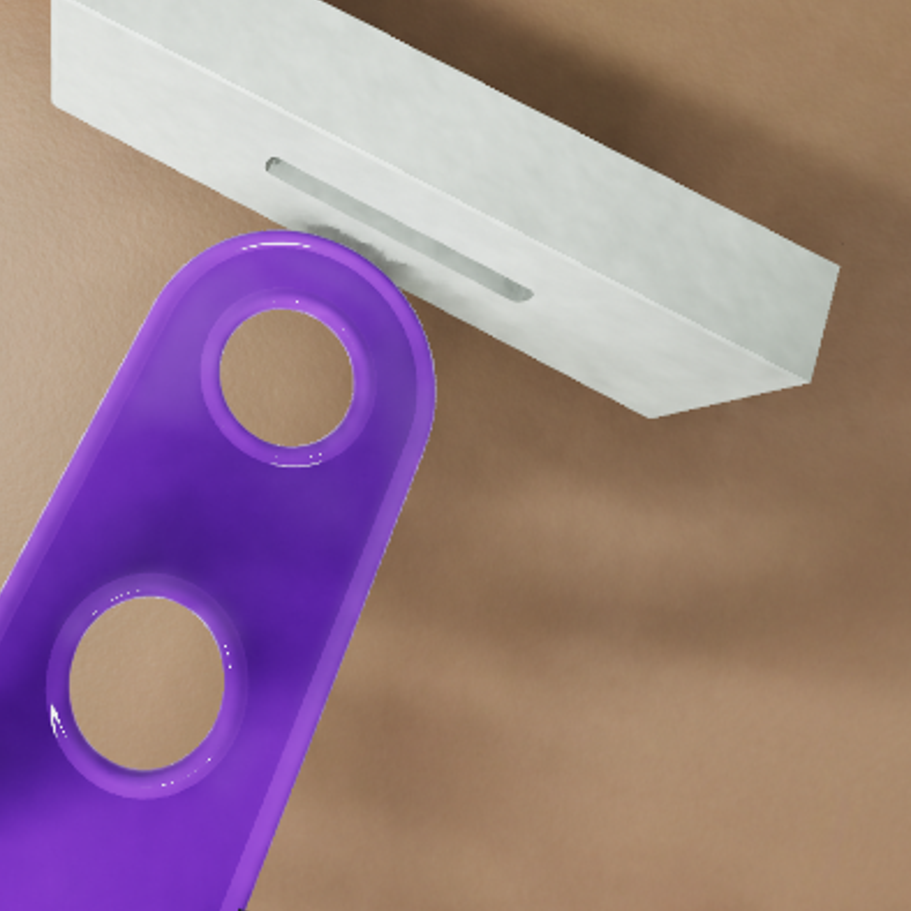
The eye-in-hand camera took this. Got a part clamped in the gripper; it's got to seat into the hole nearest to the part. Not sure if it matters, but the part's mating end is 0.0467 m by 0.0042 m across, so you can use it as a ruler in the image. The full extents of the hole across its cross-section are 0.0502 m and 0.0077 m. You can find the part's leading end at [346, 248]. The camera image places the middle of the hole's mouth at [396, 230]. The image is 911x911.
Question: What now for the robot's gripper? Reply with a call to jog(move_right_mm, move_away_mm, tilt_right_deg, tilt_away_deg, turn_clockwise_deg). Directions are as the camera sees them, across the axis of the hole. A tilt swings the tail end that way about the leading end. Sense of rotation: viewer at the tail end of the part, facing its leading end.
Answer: jog(6.5, -10.2, 0, 1, 0)
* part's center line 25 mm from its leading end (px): [290, 370]
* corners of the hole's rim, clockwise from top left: [270, 153], [539, 294], [519, 304], [261, 170]
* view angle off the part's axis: 67.3°
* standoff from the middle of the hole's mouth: 2.7 mm
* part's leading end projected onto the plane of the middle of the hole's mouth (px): [352, 235]
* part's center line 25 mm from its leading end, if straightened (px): [289, 370]
